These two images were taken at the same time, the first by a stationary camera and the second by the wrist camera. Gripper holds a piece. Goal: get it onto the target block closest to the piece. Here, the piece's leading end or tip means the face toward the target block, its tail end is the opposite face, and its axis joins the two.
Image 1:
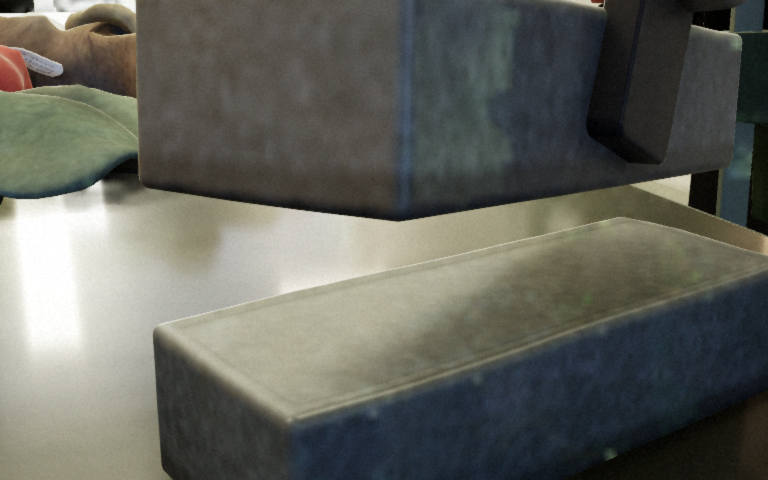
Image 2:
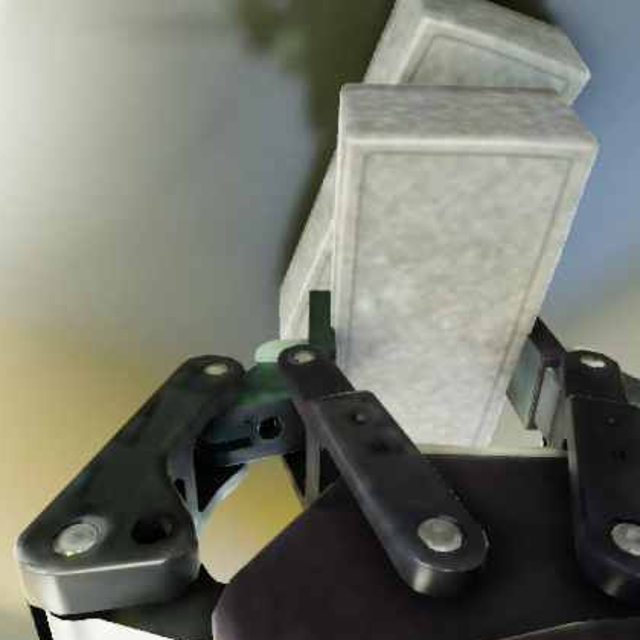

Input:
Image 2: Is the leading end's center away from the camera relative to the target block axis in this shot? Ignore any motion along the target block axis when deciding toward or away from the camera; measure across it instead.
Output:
Yes
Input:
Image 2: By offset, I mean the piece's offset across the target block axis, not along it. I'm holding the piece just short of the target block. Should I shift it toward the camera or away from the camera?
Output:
I should shift it toward the camera.
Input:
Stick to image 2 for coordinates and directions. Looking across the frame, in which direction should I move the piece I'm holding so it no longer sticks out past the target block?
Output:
To the right.
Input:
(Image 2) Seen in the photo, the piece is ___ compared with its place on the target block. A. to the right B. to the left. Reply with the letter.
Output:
B
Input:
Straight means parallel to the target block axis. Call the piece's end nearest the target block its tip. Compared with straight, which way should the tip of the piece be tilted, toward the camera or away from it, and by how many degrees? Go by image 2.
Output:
Toward the camera, 6.5°
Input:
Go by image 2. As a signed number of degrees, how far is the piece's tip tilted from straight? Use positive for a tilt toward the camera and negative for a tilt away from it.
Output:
-6.5°
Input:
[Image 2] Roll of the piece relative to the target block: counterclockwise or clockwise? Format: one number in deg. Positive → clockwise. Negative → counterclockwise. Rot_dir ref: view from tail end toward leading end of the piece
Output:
-16.6
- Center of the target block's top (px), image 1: [503, 287]
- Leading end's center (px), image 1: [494, 178]
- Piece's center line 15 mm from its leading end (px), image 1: [497, 96]
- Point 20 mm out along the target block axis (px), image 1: [505, 186]
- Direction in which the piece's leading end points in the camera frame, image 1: [-0.03, 0.99, 0.16]
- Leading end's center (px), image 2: [411, 296]
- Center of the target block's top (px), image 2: [403, 236]
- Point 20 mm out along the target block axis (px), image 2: [412, 280]
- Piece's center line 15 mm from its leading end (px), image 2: [417, 331]
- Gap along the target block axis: 22 mm
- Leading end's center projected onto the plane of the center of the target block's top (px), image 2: [402, 247]
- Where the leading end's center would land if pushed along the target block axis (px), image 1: [491, 293]
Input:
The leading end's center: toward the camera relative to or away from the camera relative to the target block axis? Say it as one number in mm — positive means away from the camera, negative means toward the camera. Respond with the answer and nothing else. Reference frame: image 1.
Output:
-4
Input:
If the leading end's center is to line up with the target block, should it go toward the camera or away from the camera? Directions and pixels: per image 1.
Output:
Away
